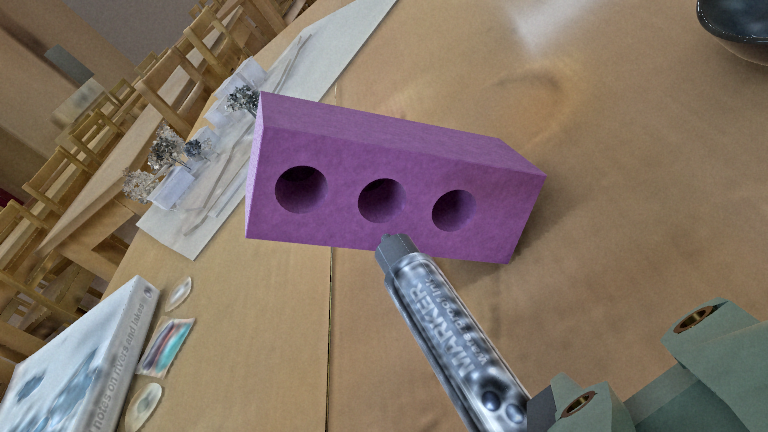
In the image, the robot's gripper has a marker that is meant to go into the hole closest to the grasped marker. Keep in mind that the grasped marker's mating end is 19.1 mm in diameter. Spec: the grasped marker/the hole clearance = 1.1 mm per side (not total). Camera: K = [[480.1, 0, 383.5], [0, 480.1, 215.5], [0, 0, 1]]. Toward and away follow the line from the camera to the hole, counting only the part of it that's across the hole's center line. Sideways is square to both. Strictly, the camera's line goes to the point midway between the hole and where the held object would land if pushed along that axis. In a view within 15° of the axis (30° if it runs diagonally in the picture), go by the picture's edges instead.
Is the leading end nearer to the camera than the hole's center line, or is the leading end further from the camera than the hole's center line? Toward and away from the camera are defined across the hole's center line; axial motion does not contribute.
nearer
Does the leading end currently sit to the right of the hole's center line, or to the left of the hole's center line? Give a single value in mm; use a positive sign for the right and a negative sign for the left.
-5
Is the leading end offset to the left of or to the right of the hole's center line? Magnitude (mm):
left, 5 mm
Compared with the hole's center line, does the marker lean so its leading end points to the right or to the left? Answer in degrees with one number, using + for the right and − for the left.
-6
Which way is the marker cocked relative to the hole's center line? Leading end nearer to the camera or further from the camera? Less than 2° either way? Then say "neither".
nearer
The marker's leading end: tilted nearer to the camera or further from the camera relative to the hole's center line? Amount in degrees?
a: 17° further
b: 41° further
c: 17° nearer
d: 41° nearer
c
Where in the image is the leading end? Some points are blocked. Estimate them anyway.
[384, 235]
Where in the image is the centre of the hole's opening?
[382, 201]
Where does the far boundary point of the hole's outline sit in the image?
[391, 220]
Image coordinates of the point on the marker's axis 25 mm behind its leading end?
[416, 284]
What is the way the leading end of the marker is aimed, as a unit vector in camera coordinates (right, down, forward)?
[-0.43, -0.64, 0.64]
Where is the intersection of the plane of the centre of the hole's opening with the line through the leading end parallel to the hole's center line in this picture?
[368, 201]
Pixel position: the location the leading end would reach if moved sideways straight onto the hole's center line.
[400, 235]
